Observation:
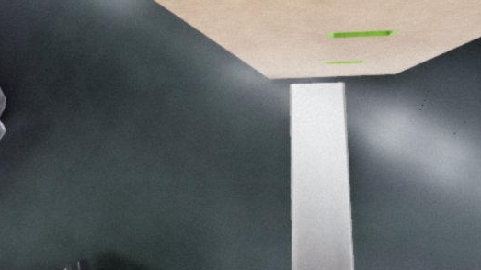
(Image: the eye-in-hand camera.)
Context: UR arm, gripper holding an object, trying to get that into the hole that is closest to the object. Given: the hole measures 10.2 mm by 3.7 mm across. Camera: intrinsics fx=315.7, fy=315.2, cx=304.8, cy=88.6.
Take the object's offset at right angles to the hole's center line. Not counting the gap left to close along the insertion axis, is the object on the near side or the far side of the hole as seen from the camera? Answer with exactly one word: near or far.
near
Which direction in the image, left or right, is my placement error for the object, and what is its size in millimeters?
Left, 8 mm
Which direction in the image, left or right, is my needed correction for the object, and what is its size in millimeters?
Right, 8 mm
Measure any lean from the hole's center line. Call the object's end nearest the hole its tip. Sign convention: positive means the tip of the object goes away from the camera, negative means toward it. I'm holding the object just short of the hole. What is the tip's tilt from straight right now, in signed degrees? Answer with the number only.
3
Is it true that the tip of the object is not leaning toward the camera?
Yes
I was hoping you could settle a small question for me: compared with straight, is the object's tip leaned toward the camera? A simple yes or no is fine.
No
